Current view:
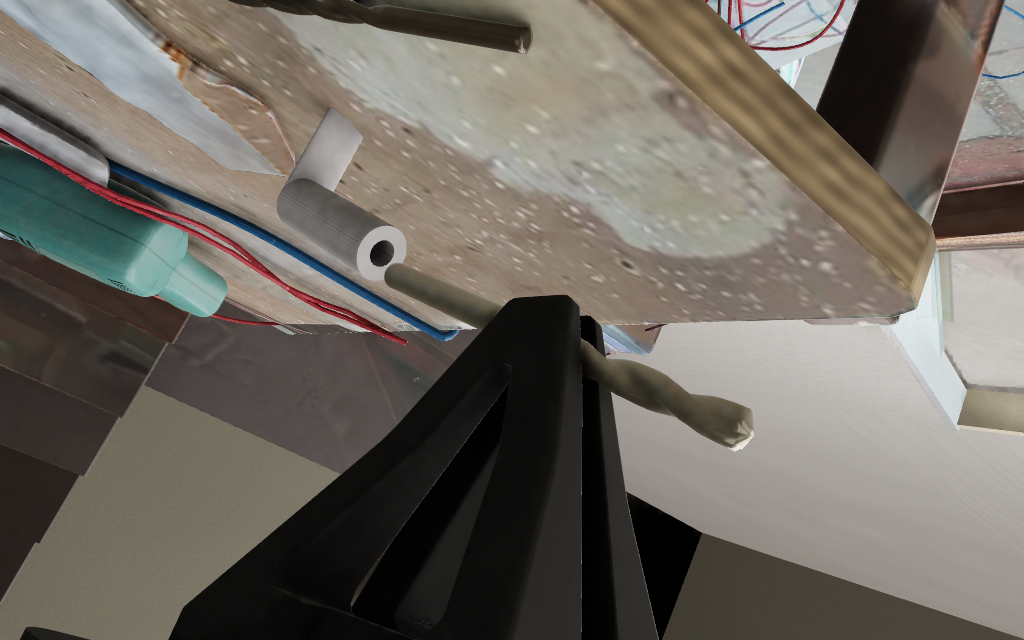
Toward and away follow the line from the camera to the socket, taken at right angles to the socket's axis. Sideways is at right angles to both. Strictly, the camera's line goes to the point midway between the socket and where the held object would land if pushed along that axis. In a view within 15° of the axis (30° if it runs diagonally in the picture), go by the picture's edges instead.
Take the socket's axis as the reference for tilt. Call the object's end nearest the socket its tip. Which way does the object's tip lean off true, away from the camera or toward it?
Away

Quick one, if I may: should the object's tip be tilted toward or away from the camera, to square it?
Toward

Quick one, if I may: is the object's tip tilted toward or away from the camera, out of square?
Away

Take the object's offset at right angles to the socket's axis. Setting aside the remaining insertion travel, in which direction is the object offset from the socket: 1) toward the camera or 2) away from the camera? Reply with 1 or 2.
1

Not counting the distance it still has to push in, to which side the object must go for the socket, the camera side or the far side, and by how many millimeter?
To the far side, 9 mm.

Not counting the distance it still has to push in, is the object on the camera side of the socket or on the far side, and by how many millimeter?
On the camera side, 9 mm.

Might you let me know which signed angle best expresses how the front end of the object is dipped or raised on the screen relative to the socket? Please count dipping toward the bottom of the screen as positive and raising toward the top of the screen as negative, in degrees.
+4°
